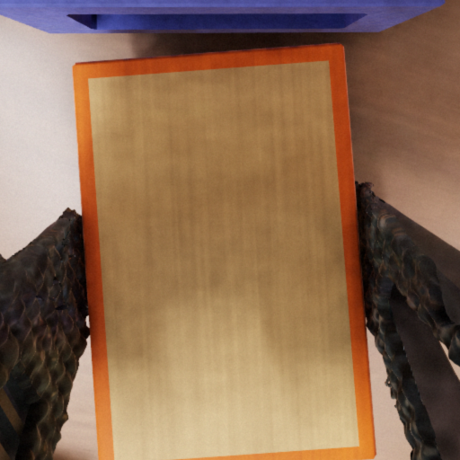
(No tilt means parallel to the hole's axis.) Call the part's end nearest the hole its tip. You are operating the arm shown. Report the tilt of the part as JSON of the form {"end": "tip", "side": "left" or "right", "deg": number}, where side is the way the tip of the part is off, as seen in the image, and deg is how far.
{"end": "tip", "side": "left", "deg": 4}

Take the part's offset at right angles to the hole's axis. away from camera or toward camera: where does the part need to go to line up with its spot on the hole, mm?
toward camera, 5.9 mm

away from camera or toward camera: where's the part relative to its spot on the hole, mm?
away from camera, 5.9 mm

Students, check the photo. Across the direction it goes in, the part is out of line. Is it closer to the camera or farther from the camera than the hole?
Farther

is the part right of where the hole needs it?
no

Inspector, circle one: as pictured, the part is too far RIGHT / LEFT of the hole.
Left
